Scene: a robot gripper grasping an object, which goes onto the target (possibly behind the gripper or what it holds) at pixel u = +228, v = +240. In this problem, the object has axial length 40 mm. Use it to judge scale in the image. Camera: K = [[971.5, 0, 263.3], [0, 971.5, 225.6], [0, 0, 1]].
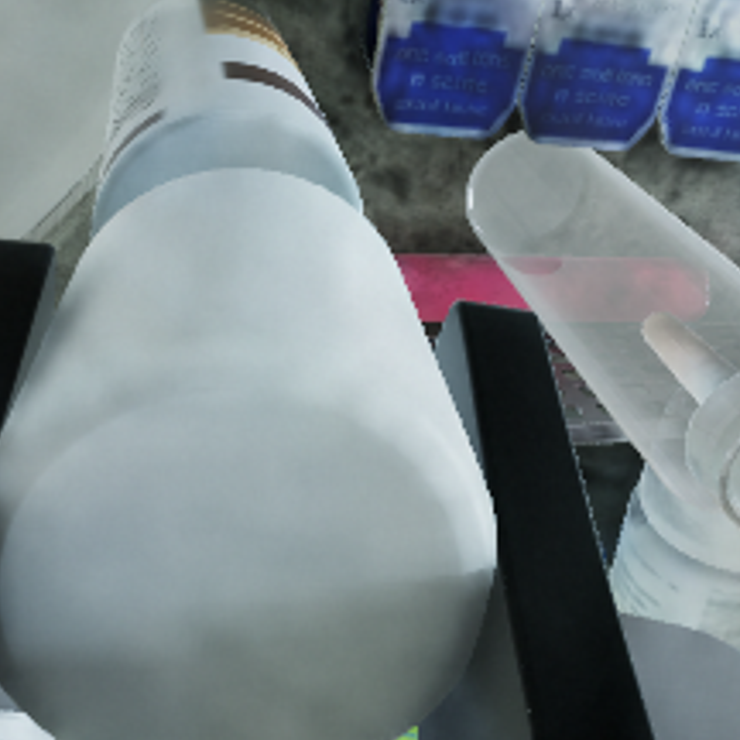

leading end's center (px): [236, 331]
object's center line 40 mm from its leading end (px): [231, 600]
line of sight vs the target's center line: 25°
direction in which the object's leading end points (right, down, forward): [-0.02, -0.31, 0.95]
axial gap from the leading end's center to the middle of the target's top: 26 mm
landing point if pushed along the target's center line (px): [221, 224]
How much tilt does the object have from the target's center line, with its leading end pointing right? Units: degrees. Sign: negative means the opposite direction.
4
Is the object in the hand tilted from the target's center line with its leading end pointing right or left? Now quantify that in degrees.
right, 4°
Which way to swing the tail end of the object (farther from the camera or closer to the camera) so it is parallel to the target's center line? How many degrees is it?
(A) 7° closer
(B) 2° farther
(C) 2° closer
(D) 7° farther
D
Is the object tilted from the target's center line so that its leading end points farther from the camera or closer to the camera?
farther
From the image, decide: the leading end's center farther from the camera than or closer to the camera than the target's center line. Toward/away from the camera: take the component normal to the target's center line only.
closer
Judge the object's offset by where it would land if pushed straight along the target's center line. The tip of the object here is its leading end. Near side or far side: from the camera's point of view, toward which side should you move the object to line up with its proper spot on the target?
Far side
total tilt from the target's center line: 8°
